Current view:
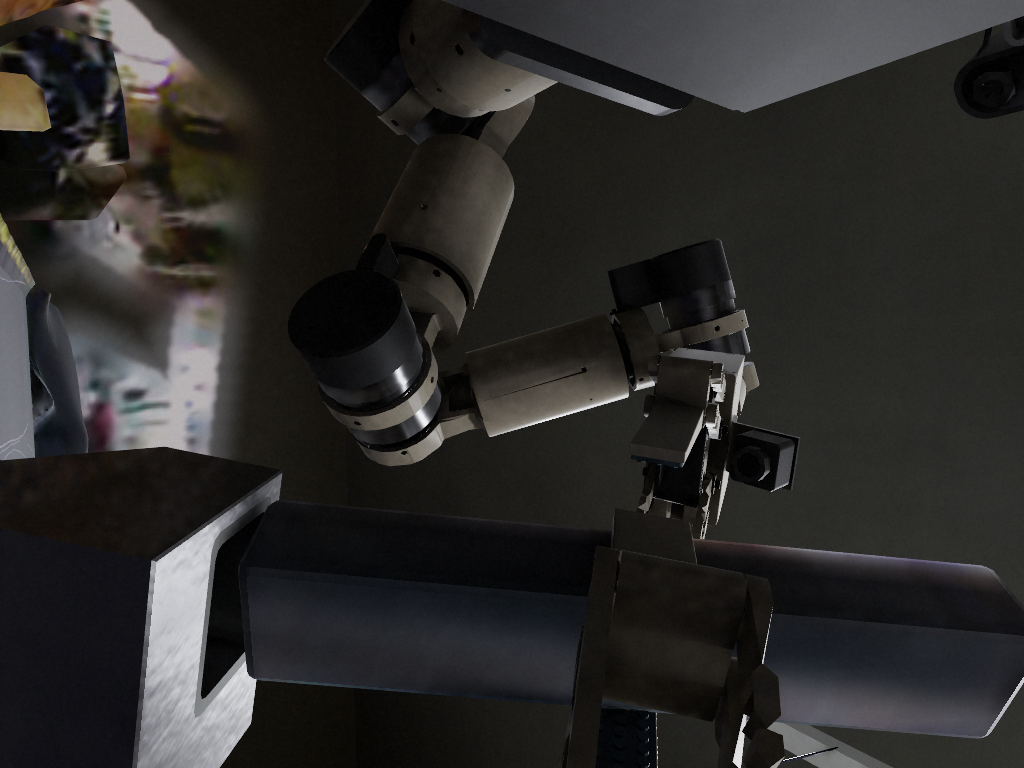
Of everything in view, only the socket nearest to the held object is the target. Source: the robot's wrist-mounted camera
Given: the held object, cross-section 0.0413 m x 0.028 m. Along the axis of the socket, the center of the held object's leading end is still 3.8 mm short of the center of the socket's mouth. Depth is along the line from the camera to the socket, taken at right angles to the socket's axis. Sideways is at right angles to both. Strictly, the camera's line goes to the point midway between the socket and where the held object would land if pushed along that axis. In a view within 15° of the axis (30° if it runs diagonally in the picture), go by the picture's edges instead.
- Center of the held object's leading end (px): (256, 587)
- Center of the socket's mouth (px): (235, 601)
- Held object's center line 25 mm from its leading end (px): (350, 595)
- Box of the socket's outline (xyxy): [199, 508, 267, 704]
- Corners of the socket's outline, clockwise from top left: (216, 548), (267, 508), (250, 644), (199, 704)
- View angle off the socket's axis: 70°
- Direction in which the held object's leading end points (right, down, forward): [-0.99, -0.10, -0.05]
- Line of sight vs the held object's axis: 75°
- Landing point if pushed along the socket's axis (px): (242, 584)
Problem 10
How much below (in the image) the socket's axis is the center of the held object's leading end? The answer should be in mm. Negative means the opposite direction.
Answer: -4.4
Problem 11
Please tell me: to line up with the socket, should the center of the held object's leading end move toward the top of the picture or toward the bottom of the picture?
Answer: Down
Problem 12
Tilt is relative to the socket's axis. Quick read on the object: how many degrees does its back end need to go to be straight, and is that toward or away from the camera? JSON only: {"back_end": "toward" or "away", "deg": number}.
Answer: {"back_end": "toward", "deg": 4}
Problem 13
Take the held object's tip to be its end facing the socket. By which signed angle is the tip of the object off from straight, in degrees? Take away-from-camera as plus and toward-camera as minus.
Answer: -4°
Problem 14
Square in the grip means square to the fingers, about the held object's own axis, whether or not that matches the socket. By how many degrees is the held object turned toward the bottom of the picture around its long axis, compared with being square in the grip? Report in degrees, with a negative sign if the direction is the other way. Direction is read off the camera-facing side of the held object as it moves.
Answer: 8
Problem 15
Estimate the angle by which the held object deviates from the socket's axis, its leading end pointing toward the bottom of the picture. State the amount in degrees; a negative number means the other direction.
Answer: 7
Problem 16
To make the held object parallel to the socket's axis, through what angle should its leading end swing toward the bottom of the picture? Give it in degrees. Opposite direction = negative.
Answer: -7
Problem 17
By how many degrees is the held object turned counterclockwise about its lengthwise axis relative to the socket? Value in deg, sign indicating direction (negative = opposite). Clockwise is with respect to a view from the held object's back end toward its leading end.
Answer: 18
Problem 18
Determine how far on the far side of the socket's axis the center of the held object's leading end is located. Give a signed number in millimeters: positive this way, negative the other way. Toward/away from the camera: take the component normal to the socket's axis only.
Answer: 1.3
